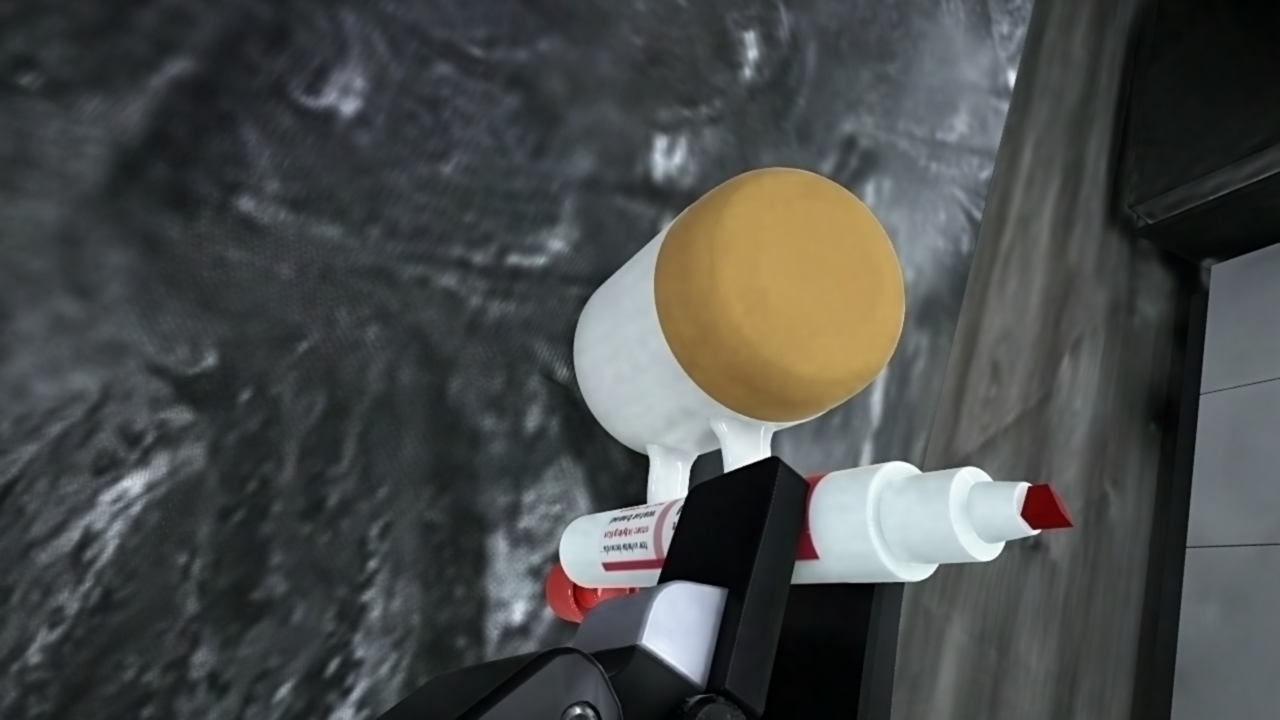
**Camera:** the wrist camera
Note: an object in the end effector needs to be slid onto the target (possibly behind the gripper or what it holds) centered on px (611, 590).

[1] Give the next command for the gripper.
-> Tilt the object's tail end 9.9 degrees toward the viewer, pivoting on its leading end. Shift the object 9.1 mm toward the bottom of the picture and 6.4 mm away from the viewer. Then guide it straight on.
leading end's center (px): (589, 551)
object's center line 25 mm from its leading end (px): (647, 545)
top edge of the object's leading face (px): (589, 515)
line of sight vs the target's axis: 21.1 degrees
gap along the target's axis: 2.0 mm
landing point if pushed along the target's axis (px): (586, 551)
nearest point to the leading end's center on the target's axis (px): (614, 590)
